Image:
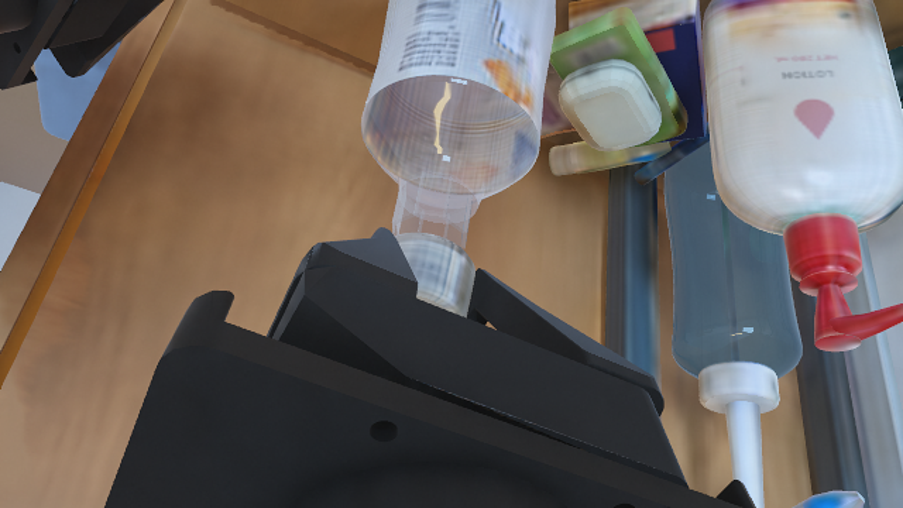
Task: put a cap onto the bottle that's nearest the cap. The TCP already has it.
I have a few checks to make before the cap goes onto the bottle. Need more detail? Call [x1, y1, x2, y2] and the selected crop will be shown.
[380, 160, 530, 310]
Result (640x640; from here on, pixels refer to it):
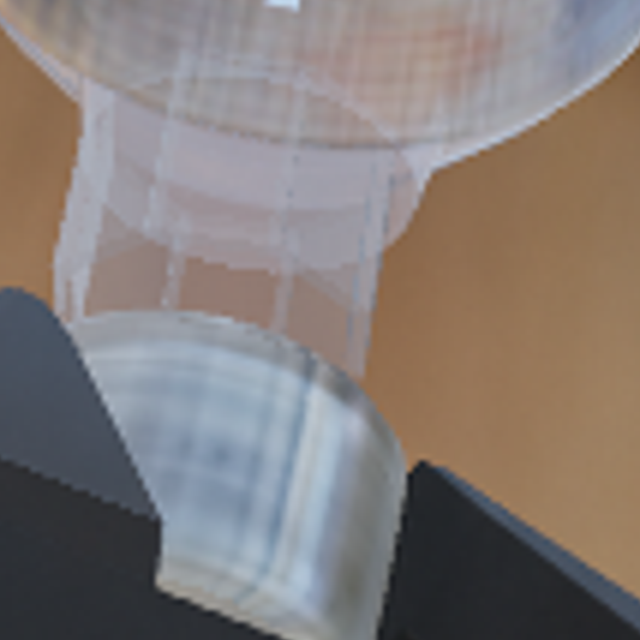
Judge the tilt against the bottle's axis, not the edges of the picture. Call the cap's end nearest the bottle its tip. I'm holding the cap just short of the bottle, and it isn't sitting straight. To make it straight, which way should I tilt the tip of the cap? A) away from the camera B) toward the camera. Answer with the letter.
B
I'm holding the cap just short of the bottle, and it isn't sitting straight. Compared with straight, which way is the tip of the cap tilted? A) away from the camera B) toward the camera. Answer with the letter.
A
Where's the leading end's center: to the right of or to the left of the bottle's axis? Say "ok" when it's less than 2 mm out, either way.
ok
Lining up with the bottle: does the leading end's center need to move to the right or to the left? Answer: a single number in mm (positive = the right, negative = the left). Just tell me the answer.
-0.7
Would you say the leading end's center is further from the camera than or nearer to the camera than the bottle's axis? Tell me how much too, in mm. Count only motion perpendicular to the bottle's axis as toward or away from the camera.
0.8 mm nearer
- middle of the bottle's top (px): (210, 323)
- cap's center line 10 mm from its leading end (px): (174, 544)
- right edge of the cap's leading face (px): (392, 465)
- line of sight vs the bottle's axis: 59 degrees
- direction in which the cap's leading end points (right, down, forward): [0.16, -0.80, 0.58]
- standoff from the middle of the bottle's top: 8.7 mm
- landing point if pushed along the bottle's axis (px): (221, 319)
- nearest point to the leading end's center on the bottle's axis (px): (190, 428)
